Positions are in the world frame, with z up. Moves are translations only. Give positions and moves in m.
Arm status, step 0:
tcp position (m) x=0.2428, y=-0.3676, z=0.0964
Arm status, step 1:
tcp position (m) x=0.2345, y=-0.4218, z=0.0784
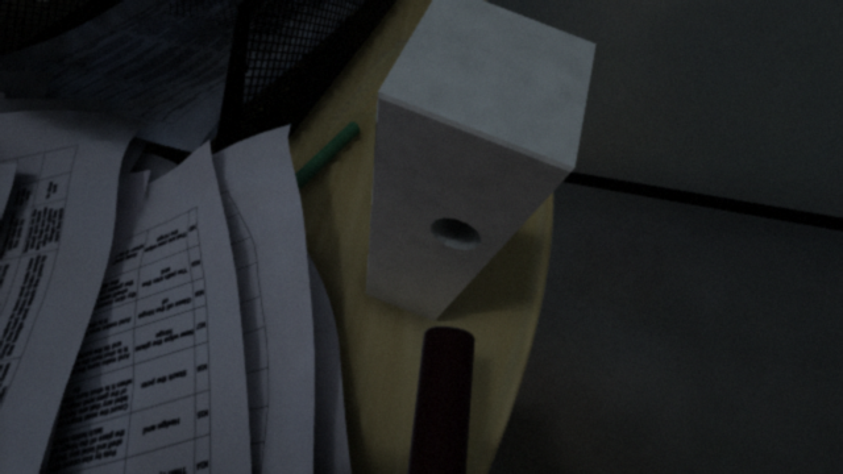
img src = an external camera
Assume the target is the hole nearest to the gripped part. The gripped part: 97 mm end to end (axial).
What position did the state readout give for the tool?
x=0.2345, y=-0.4218, z=0.0784
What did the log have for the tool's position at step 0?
x=0.2428, y=-0.3676, z=0.0964
